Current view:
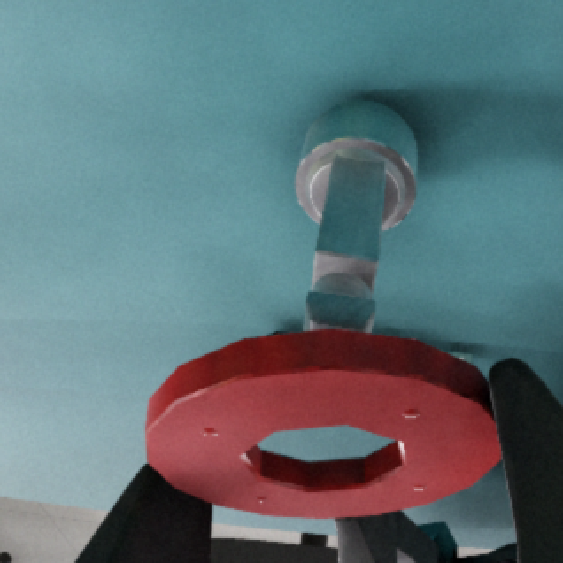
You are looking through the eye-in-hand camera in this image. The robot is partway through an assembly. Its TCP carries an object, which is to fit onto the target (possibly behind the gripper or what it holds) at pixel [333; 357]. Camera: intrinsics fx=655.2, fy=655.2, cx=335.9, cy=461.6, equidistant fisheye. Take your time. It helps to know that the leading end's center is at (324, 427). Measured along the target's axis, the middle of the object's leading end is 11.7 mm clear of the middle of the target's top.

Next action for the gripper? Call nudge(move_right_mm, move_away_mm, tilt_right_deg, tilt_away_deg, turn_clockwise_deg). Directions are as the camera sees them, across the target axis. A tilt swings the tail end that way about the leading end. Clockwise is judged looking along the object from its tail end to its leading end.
nudge(-0.1, 0.4, -7, -8, 0)
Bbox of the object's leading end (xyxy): [149, 324, 499, 489]
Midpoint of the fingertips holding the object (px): (340, 452)
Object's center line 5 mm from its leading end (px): (325, 464)
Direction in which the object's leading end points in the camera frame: [-0.02, -0.92, 0.39]
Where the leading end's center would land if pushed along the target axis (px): (333, 355)
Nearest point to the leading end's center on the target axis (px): (323, 428)
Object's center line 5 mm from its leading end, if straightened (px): (320, 461)
